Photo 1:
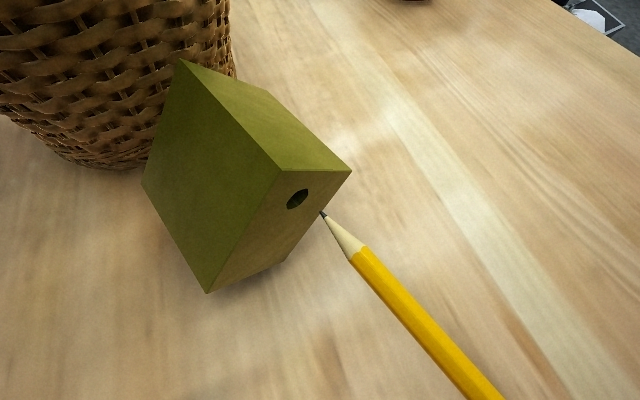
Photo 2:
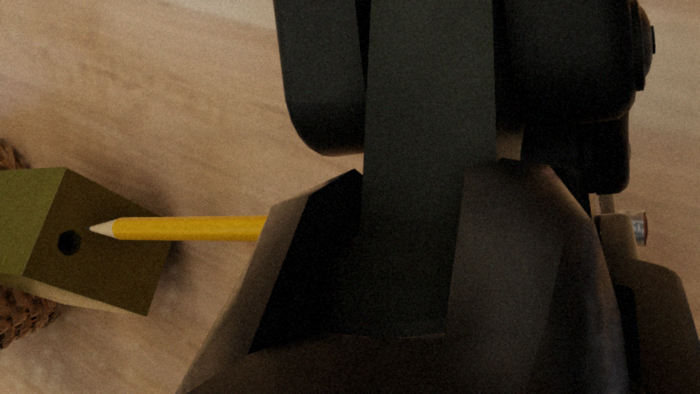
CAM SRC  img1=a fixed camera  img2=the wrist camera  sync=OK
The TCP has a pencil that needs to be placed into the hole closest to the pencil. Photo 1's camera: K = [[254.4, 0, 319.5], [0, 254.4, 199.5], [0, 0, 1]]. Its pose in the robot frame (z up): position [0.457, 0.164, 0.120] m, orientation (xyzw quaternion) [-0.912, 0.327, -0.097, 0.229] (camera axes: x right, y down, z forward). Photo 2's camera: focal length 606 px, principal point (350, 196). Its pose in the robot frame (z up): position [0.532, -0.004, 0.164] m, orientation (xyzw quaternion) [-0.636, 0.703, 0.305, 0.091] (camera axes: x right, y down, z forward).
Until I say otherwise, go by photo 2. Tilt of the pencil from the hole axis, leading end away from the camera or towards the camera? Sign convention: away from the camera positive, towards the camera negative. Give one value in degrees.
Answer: -3
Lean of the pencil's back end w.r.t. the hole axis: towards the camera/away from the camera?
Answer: Away
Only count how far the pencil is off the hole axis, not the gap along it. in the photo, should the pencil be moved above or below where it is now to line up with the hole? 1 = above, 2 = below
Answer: 2
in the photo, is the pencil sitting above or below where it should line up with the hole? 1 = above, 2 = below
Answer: 1
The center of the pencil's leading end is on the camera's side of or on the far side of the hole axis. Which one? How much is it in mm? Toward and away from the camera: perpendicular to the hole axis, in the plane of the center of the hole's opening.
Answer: Far side, 1.8 mm
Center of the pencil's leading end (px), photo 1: (319, 210)
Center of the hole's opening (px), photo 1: (297, 199)
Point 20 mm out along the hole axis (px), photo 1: (339, 245)
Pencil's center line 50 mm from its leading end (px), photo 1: (436, 343)
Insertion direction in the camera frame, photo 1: [-0.64, -0.68, 0.35]
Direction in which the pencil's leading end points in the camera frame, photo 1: [-0.64, -0.71, 0.30]
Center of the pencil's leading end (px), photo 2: (85, 228)
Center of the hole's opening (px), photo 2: (69, 242)
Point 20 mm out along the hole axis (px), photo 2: (104, 245)
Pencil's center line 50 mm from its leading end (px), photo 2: (190, 228)
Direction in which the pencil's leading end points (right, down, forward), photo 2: [-0.87, 0.03, 0.49]
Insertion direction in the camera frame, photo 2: [-0.84, 0.01, 0.55]
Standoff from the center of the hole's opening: 6.2 mm
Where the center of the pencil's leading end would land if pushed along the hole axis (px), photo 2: (75, 228)
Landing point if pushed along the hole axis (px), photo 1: (307, 197)
